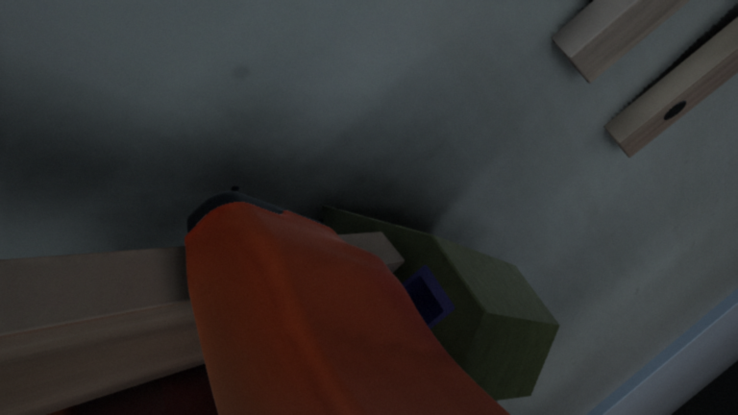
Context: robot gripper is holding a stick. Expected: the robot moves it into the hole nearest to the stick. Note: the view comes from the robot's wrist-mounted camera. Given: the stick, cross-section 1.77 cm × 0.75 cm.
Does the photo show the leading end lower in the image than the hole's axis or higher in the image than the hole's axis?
higher
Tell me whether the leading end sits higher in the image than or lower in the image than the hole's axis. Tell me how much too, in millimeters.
higher, 7.7 mm
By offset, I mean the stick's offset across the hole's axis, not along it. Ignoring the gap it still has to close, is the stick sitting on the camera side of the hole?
No
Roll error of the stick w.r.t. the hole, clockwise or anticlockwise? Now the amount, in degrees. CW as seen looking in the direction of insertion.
anticlockwise, 2 degrees
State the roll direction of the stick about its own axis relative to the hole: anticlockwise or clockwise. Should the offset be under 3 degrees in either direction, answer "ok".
ok
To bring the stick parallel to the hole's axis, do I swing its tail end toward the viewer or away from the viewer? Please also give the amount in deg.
away, 7 degrees
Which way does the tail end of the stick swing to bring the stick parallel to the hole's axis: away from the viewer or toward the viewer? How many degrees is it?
away, 7 degrees
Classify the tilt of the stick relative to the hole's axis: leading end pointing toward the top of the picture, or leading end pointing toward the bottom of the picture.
up
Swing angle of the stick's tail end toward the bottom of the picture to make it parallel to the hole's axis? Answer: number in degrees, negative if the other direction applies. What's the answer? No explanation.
-10
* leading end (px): [361, 276]
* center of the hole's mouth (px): [395, 323]
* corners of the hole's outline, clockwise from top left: [348, 333], [420, 274], [444, 311], [370, 371]
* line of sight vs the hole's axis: 27 degrees
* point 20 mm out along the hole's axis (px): [339, 317]
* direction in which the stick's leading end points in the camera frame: [0.40, 0.00, 0.91]
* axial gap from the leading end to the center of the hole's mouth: 4.0 mm
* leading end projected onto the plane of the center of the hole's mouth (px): [372, 278]
